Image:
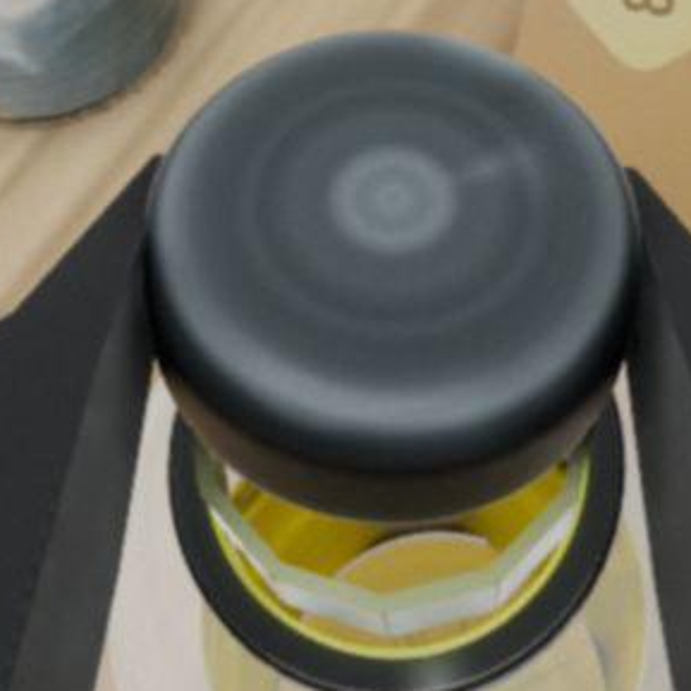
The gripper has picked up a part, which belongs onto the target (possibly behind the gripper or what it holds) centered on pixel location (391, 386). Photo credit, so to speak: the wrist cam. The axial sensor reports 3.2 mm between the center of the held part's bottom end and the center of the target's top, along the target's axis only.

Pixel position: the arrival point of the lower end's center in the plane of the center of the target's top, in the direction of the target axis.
(391, 301)
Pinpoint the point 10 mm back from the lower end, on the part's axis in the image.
(392, 222)
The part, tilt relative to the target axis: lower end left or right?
Left
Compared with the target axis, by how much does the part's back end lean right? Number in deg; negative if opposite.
5
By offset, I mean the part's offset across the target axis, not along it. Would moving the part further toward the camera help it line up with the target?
Yes
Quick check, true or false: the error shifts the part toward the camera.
False
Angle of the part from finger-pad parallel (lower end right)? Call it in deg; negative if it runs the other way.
0
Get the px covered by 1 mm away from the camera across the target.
11.7
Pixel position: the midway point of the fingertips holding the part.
(394, 178)
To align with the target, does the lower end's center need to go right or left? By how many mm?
Left, 1 mm
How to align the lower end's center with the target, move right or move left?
Left
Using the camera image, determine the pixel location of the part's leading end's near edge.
(427, 525)
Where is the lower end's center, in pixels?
(389, 286)
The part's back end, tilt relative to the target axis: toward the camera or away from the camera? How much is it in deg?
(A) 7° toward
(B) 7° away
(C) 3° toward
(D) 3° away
B
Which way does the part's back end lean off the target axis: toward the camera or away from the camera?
Away
